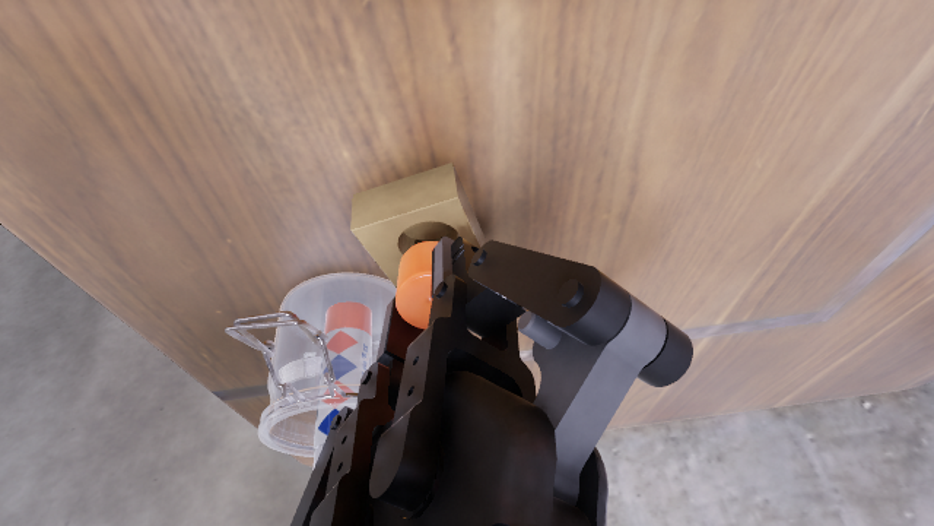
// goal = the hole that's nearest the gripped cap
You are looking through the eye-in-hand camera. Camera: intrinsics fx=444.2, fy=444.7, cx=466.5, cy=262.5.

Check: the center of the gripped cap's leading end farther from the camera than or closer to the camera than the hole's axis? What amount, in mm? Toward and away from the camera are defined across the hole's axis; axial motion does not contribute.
0 mm
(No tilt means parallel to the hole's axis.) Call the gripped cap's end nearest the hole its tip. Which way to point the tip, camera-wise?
Toward the camera.
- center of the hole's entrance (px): (429, 243)
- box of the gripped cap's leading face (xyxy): [399, 240, 463, 296]
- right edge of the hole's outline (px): (460, 240)
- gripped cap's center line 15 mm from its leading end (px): (431, 288)
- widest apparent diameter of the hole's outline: 63 px
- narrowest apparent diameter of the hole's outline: 41 px
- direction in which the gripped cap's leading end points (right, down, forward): [-0.06, -0.50, 0.87]
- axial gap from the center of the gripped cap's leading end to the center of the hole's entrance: 15 mm
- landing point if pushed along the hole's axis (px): (429, 242)
